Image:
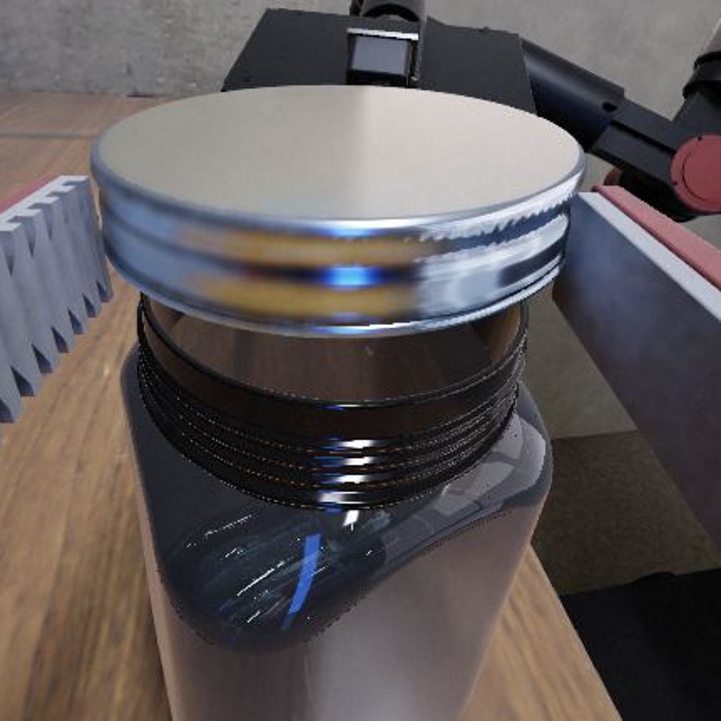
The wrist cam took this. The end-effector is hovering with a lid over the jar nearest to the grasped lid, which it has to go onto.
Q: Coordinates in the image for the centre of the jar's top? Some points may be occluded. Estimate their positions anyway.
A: (337, 266)
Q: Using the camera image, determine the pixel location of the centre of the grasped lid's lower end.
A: (339, 206)
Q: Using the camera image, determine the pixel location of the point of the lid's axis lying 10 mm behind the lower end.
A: (339, 156)
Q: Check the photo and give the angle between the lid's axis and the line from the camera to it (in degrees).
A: 66
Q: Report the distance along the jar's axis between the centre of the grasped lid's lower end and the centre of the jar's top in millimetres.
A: 14 mm
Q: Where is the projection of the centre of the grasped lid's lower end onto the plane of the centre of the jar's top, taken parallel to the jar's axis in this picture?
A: (334, 268)
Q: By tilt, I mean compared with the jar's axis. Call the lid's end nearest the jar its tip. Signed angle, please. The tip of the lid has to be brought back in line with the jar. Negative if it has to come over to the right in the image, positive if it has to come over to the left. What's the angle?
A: 4°
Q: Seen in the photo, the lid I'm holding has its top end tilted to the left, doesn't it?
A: Yes
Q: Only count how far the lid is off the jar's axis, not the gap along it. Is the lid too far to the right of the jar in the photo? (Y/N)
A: N
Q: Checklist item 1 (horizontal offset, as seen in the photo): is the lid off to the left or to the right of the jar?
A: Left
